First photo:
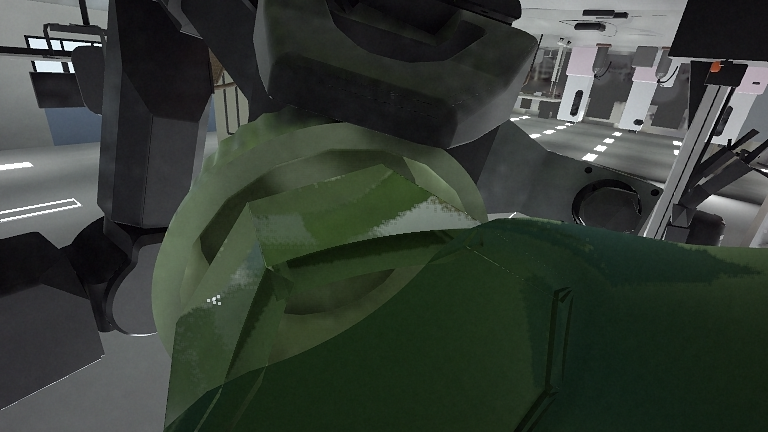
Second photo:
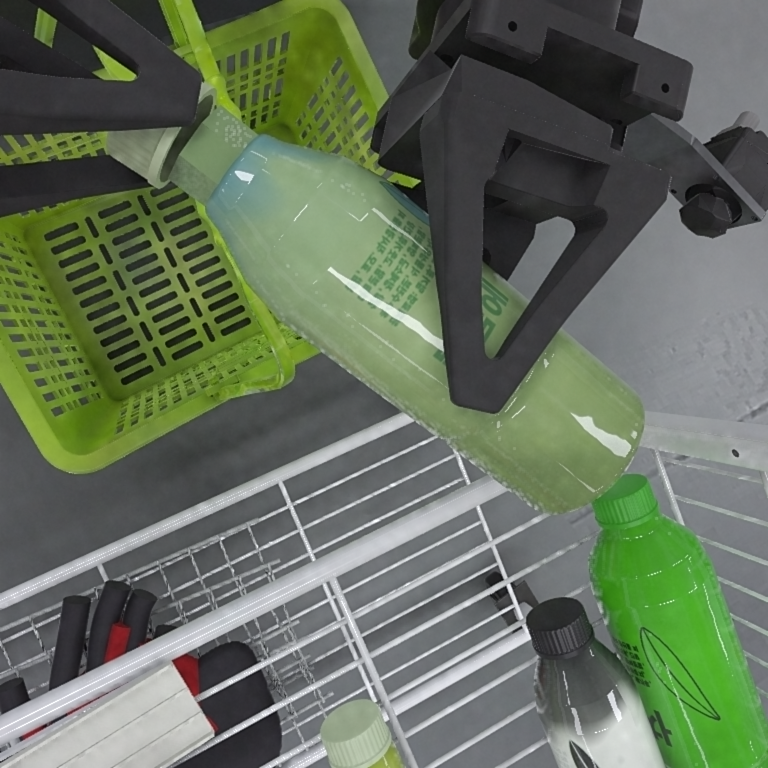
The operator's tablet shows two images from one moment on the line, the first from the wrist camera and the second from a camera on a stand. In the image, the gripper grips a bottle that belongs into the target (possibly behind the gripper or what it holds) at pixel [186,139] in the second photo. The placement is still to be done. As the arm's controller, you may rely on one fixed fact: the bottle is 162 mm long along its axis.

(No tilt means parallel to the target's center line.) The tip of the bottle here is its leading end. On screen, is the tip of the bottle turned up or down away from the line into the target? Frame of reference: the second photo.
up

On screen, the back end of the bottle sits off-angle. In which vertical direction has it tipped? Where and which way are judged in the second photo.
Down
